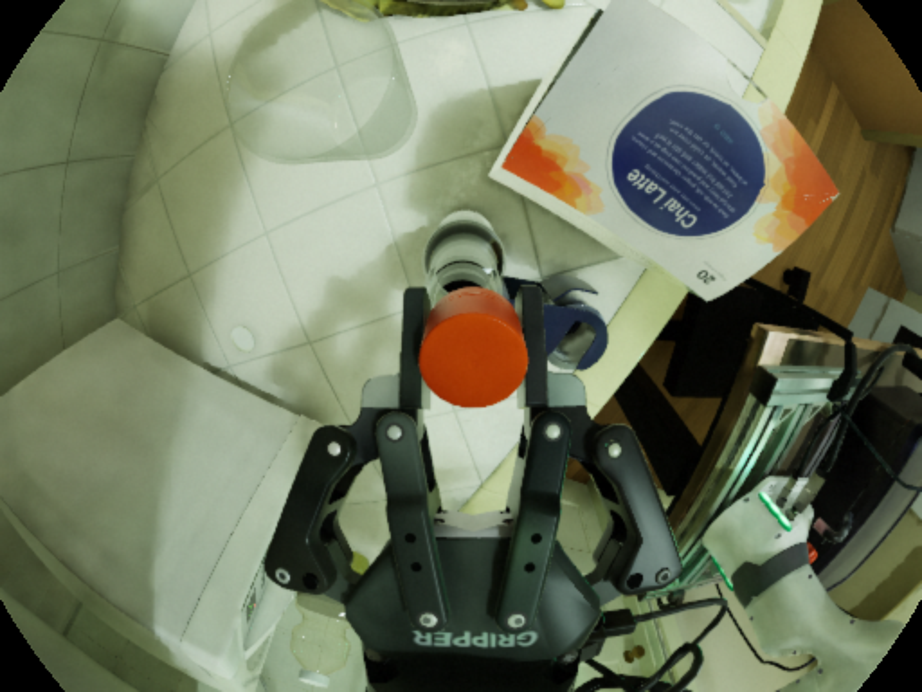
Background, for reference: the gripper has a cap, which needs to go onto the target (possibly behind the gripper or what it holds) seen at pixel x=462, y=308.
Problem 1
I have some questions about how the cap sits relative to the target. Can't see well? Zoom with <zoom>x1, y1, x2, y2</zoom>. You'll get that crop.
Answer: <zoom>380, 240, 570, 430</zoom>
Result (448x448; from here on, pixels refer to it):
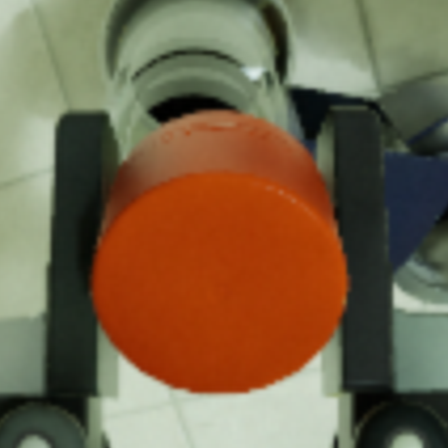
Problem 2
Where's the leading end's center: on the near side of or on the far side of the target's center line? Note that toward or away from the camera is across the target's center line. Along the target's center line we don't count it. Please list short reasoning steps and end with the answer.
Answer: Leading end at (219, 215), target at (193, 162)
Gap along the axis ≈ 7.5 mm
Pushed straight on, it lands at (218, 196)
Its miss has a component of 33.6 px to the far side
Scale that way ≈ 6.23 px/mm
Offset = 33.6 / 6.23 = 5.4 mm
Final answer: Far side
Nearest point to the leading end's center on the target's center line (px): (192, 180)
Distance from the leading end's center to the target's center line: 6.6 mm
